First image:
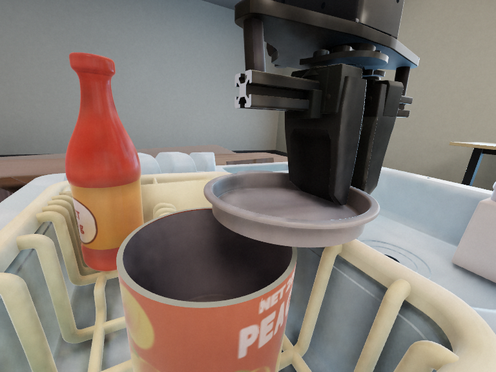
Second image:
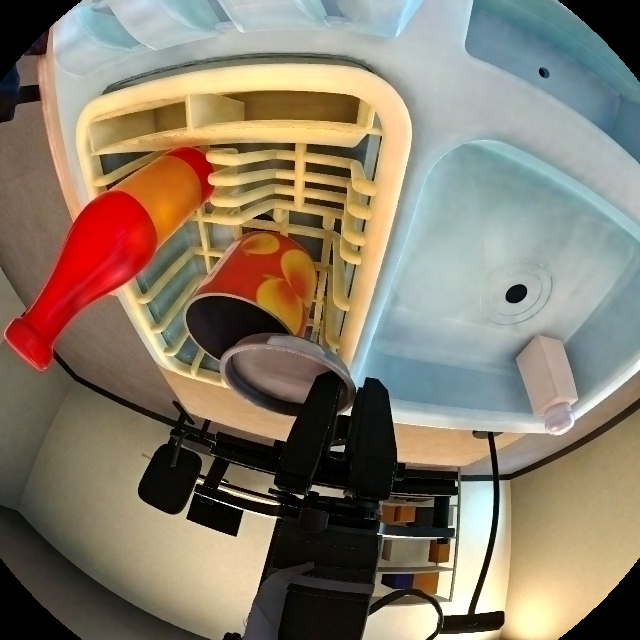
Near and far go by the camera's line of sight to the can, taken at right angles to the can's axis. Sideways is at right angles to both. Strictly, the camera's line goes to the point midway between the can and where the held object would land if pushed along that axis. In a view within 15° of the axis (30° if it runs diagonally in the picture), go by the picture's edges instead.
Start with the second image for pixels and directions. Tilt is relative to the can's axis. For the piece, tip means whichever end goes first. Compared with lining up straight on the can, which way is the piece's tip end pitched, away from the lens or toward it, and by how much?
Away from the lens, 2°
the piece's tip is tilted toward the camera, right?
no
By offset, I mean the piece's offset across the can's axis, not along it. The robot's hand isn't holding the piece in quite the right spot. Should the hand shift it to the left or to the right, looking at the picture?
It should shift it to the left.
